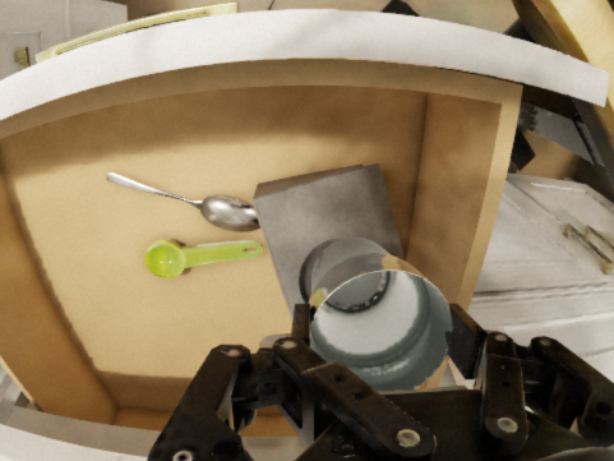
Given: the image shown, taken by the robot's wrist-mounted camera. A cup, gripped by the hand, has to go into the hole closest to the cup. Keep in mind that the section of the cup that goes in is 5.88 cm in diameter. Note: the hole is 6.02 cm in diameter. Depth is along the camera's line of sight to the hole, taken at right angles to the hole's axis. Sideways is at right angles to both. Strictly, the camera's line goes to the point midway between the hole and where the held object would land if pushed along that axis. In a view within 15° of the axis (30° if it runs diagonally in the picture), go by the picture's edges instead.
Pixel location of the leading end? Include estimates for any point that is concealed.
(352, 275)
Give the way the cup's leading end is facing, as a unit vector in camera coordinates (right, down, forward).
[-0.08, -0.30, 0.95]
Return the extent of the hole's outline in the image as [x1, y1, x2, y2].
[299, 238, 378, 319]
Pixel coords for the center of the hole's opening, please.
(339, 279)
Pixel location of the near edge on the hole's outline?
(304, 260)
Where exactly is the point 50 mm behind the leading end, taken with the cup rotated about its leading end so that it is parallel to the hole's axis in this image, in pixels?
(379, 289)
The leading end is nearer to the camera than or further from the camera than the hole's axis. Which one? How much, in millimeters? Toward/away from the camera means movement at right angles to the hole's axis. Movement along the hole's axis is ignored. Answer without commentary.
further, 4.3 mm
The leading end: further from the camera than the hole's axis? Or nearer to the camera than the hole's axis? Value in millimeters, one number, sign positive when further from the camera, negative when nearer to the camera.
4.3
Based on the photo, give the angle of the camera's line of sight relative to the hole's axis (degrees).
19 deg
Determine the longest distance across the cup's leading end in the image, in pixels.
72 px
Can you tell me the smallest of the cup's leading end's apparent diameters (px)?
68 px
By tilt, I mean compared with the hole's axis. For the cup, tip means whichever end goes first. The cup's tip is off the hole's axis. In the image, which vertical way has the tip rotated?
Up
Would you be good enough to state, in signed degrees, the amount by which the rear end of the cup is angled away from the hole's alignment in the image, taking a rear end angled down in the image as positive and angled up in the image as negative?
+12°
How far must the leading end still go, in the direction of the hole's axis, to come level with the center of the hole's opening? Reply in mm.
Hard to tell at this size: about 0 to 18 mm. A closer look would help.
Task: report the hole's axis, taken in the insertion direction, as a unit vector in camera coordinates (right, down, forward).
[-0.25, -0.15, 0.96]
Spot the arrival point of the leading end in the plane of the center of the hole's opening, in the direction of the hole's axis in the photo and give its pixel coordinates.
(349, 274)
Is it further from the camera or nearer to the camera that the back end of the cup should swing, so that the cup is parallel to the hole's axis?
further
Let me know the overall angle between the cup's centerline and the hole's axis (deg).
13 deg
